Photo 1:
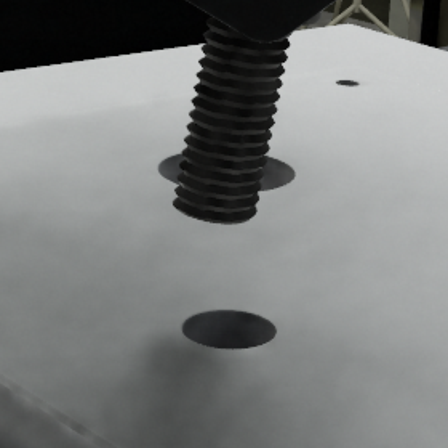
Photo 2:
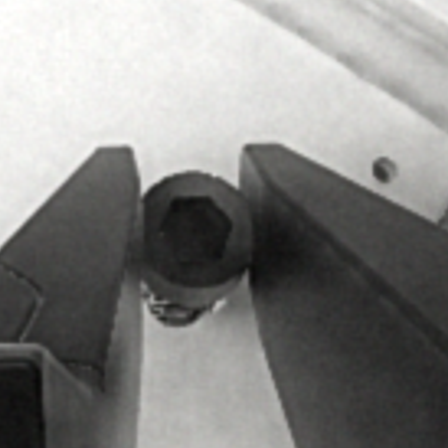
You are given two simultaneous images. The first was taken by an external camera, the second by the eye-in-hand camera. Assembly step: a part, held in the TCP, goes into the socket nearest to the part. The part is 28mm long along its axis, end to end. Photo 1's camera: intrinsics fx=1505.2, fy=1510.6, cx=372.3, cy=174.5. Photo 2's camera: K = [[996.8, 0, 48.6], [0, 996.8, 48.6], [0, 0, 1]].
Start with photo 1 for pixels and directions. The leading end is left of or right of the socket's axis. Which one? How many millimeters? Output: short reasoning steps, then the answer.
Leading end at (214,210), socket at (229,328)
Gap along the axis ≈ 10.0 mm
Pushed straight in, it lands at (209,305)
Its miss has a component of 20.8 px left
Scale that way ≈ 10.29 px/mm
Offset = 20.8 / 10.29 = 2.0 mm
Answer: left, 2.0 mm
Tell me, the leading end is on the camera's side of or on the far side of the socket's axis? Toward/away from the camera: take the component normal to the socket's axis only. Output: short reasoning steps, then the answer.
Leading end at (214,210), socket at (229,328)
Gap along the axis ≈ 10.0 mm
Pushed straight in, it lands at (209,305)
Its miss has a component of 21.6 px away from the camera
Scale that way ≈ 4.11 px/mm
Offset = 21.6 / 4.11 = 5.3 mm
Answer: far side
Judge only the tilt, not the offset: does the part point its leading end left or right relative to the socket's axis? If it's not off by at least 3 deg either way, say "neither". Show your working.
Leading end at (214,210)
10 mm back along its center line: (232,112)
If it were straight, that would be at (218,111)
The difference has a component of 14.3 px right
At about 10.54 px/mm, that's 14.3 / 10.54 = 1.4 mm
Its rear end leans asin(1.4 / 10) = 8° that way, so its leading end points left
Answer: left
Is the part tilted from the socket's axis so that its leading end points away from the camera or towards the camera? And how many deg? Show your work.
If it were straight, the part would be seen about 70° from end-on
It's seen about 72° from end-on
Its rear end leans 72 - 70 = 2° away from the camera, so its leading end points towards the camera
Answer: towards, 2 deg
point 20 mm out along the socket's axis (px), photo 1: (239,127)
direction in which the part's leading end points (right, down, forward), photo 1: [-0.21, 0.94, 0.26]
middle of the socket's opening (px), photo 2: (198,280)
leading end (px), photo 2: (175,295)
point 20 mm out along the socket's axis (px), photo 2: (224,258)
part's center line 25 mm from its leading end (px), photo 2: (192,236)
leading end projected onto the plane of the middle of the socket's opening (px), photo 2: (166,304)
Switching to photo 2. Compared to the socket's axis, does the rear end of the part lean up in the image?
yes
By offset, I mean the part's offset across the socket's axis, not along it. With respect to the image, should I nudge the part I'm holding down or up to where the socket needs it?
up
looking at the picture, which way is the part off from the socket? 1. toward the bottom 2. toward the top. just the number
1
